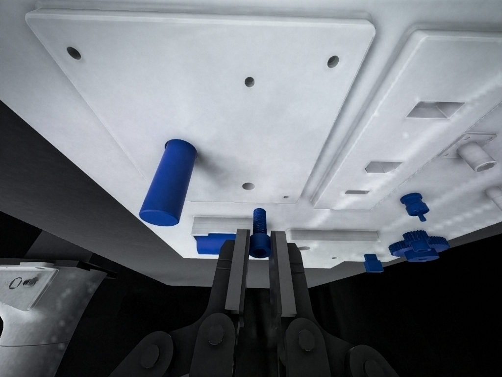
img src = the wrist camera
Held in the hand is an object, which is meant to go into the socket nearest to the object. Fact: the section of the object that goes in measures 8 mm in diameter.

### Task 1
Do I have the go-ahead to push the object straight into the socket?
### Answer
No. Swing the object's back end 15° farther from the camera, pivoting on its leading end. Shift the object 8 mm left. Then guide it straight in.

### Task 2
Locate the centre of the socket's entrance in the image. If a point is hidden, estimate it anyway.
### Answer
(248, 186)

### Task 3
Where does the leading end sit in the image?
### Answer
(259, 211)

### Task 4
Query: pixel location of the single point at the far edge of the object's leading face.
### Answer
(259, 216)

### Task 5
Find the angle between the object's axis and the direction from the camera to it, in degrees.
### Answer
48

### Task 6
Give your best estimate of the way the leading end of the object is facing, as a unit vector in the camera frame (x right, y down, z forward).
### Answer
[0.04, -0.65, 0.76]

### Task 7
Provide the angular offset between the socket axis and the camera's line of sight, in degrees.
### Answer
55

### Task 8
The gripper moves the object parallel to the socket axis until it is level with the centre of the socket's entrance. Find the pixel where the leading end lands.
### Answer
(259, 186)

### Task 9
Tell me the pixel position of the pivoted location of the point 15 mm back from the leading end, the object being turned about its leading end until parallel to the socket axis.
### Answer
(260, 234)
